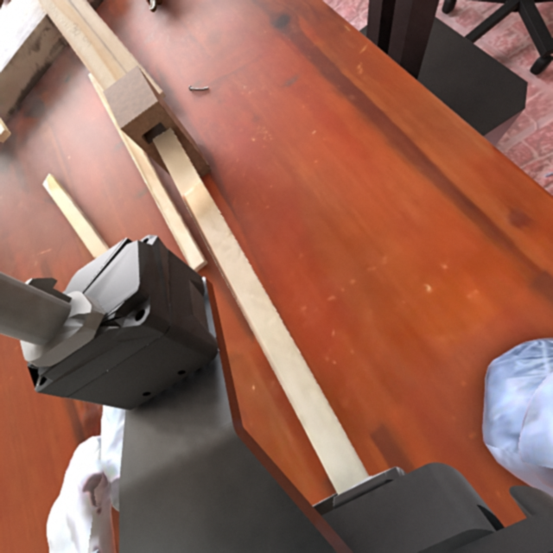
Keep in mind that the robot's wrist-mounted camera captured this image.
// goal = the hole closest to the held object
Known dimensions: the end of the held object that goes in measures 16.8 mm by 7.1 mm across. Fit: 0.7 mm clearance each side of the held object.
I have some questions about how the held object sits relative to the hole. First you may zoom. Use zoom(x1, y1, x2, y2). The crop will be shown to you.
zoom(120, 100, 220, 200)
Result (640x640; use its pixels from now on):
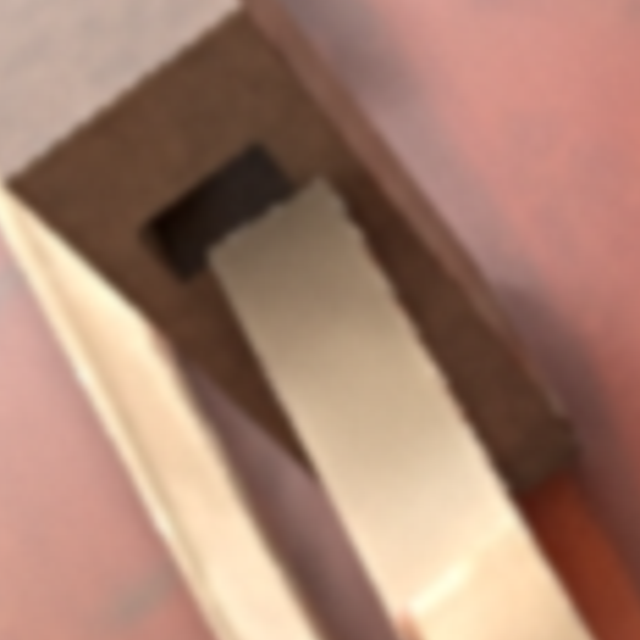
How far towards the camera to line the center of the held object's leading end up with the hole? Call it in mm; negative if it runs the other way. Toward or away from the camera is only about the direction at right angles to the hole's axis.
4.0
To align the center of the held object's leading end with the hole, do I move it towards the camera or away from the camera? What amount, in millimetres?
towards, 4.0 mm
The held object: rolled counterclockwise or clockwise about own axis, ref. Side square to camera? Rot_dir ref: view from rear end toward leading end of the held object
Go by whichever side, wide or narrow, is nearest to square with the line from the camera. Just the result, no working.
counterclockwise
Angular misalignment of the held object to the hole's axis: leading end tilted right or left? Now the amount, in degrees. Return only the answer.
0°
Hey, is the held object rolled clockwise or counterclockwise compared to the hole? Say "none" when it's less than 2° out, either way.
clockwise
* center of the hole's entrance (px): (218, 214)
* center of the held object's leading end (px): (277, 232)
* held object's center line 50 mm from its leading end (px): (443, 539)
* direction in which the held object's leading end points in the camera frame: [-0.49, -0.82, 0.30]
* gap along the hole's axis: 0.8 mm
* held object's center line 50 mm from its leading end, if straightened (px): (441, 534)
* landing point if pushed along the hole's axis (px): (275, 227)
